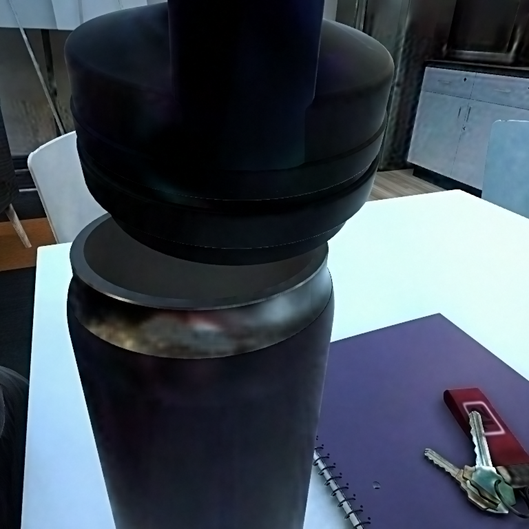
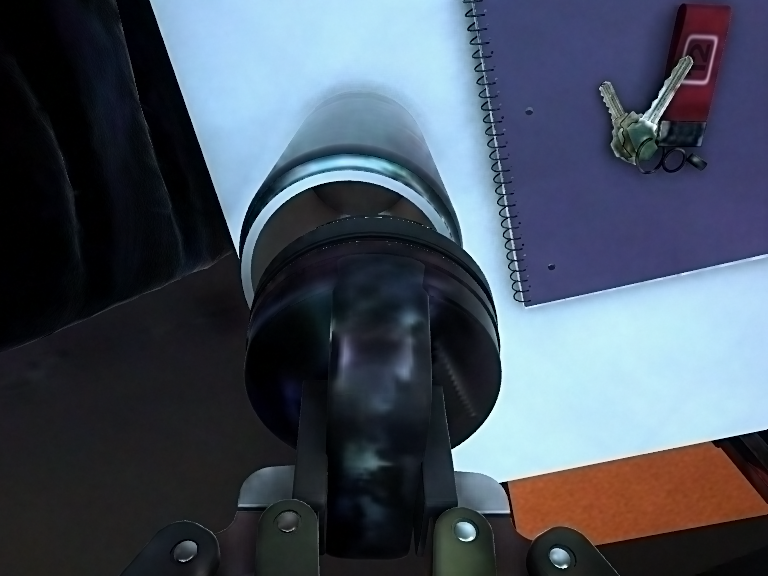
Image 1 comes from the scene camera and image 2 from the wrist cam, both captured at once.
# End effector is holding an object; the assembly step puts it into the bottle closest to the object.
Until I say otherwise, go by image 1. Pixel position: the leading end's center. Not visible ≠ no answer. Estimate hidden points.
(231, 184)

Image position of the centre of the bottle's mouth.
(203, 236)

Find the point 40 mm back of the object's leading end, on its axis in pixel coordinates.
(234, 30)

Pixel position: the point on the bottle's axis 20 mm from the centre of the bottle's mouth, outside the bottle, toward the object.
(201, 173)

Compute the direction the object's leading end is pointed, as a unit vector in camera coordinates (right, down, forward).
[-0.07, 0.74, 0.67]

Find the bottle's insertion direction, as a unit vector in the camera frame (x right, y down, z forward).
[-0.04, 0.87, 0.49]

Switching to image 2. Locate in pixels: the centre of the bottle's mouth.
(349, 277)

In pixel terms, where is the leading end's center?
(373, 306)

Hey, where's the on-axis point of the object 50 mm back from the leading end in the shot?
(372, 420)

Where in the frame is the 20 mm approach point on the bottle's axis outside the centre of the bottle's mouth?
(347, 300)

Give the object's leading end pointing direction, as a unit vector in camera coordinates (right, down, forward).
[-0.01, -0.59, 0.81]

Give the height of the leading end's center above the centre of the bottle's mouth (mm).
18 mm

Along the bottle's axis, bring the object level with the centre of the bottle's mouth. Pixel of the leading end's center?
(373, 285)

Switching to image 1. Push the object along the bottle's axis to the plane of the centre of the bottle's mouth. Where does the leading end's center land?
(231, 239)

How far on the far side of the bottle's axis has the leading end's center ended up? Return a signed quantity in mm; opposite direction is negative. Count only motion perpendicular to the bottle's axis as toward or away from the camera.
-2

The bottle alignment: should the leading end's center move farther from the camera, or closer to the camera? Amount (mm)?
Farther, 2 mm

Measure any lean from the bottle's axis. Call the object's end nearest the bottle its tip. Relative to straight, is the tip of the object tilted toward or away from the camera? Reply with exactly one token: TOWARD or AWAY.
AWAY

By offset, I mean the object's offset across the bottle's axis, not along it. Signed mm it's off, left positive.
-9 mm

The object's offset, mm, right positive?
9 mm

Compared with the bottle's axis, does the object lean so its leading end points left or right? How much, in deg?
0°
